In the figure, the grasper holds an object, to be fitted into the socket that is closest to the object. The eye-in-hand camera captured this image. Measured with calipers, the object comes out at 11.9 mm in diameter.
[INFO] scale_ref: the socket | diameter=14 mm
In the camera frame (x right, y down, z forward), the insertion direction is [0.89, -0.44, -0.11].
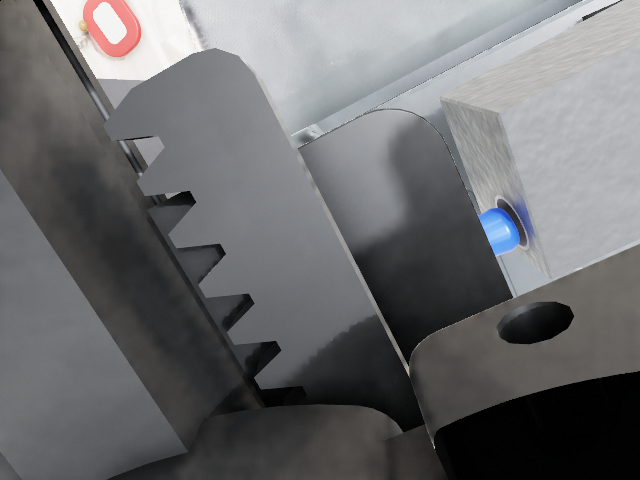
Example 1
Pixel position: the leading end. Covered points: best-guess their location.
[510, 225]
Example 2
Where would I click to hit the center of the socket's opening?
[511, 222]
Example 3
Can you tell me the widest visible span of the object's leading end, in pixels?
45 px
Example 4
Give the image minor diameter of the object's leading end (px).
12 px
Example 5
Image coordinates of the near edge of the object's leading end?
[515, 222]
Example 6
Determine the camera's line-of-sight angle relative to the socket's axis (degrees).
74°
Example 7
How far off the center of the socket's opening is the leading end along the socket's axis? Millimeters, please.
2 mm
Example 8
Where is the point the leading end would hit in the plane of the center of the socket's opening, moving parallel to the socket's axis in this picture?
[515, 222]
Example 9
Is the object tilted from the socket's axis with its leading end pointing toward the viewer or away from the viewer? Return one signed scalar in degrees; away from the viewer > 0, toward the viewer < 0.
-1
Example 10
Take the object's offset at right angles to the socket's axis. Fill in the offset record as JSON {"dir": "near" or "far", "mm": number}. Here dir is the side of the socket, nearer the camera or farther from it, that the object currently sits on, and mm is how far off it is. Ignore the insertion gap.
{"dir": "near", "mm": 3}
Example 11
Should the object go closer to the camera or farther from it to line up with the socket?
Farther
